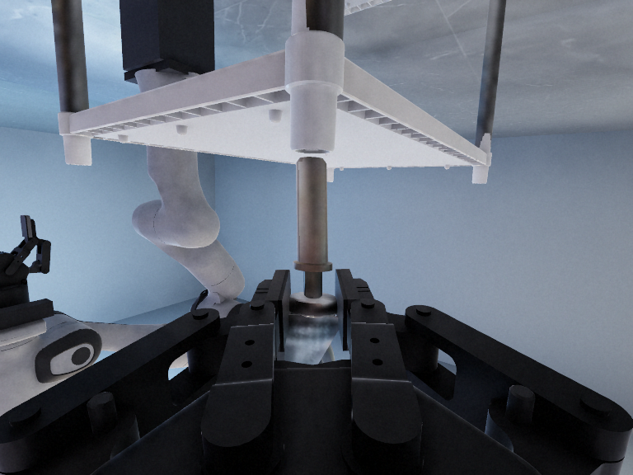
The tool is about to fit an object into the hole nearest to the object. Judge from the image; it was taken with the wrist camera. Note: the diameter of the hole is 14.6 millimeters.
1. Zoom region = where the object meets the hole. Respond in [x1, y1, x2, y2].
[240, 110, 410, 280]
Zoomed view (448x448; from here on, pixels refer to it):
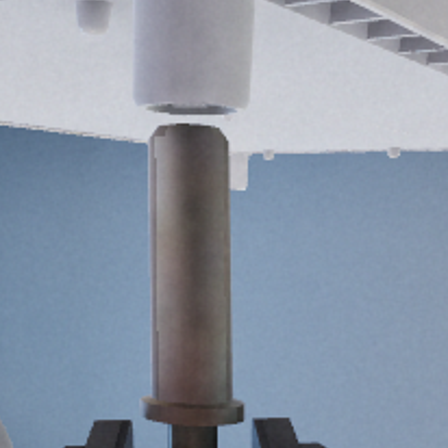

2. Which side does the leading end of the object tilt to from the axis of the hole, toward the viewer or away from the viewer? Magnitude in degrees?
0°

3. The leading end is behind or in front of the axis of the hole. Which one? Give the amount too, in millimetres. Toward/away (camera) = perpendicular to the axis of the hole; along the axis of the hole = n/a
Hard to tell from this view: somewhere between 12 mm in front and 2 mm behind. A closer look or another angle would help.

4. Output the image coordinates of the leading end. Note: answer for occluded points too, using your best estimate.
(188, 126)

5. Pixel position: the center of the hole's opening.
(191, 109)

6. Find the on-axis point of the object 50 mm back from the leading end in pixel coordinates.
(183, 412)

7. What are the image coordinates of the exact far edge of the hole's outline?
(191, 114)

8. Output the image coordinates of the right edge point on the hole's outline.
(235, 111)

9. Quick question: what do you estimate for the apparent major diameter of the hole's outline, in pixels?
87 px

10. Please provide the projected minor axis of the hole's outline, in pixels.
10 px

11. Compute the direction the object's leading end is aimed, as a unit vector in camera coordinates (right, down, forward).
[0.02, -0.99, -0.15]

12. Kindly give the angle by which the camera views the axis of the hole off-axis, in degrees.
83°

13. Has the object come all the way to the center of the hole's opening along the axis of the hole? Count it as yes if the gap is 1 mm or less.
No

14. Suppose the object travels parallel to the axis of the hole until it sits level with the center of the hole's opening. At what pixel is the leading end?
(189, 107)

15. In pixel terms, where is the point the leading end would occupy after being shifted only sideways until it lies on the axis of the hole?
(190, 128)
